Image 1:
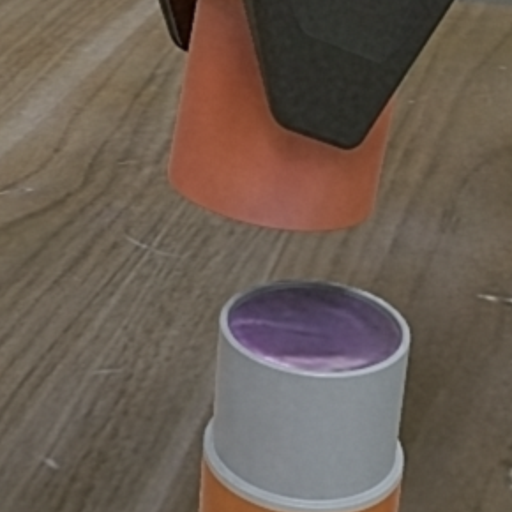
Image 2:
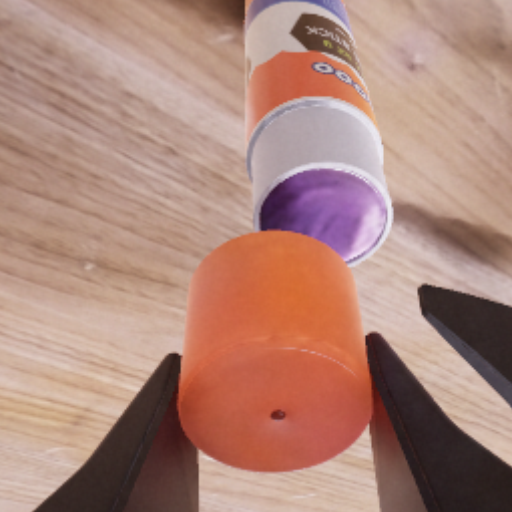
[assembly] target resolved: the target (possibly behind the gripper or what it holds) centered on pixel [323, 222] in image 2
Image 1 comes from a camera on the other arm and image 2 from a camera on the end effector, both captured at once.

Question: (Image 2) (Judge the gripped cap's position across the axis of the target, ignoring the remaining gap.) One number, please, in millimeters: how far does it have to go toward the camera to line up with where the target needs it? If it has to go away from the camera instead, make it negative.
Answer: +2.8 mm
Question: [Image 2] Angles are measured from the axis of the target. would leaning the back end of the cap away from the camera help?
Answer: yes
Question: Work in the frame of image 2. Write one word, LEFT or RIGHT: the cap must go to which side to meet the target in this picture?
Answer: RIGHT
